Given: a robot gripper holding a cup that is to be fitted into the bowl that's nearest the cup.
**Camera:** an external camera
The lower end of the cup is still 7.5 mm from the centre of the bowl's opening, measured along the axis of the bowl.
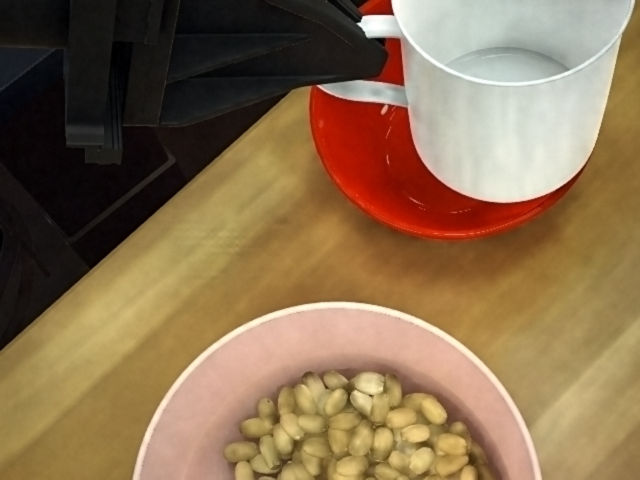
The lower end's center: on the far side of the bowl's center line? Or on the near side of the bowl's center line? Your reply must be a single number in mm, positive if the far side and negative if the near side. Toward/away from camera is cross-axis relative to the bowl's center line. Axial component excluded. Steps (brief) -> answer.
Lower end at [503, 125], bowl at [452, 101]
Gap along the axis ≈ 7.5 mm
Pushed straight in, it lands at [502, 134]
Its miss has a component of 31.4 px to the near side
Scale that way ≈ 2.39 px/mm
Offset = 31.4 / 2.39 = 13.1 mm
Answer: -13.1

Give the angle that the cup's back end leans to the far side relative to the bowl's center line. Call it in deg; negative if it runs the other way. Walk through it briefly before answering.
If it were straight, the cup would be seen about 26° from end-on
It's seen about 32° from end-on
Its back end leans 32 - 26 = 6° to the far side, so its lower end points to the near side
Answer: 6

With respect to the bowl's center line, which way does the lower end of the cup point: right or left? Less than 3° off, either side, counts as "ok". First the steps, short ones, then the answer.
Lower end at [503, 125]
50 mm back along its center line: [508, 44]
If it were straight, that would be at [510, 57]
The difference has a component of 2.9 px left
At about 3.11 px/mm, that's 2.9 / 3.11 = 0.9 mm
Its back end leans asin(0.9 / 50) = 1° that way, so its lower end points right
Answer: ok
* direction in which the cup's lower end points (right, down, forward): [0.11, 0.44, 0.89]
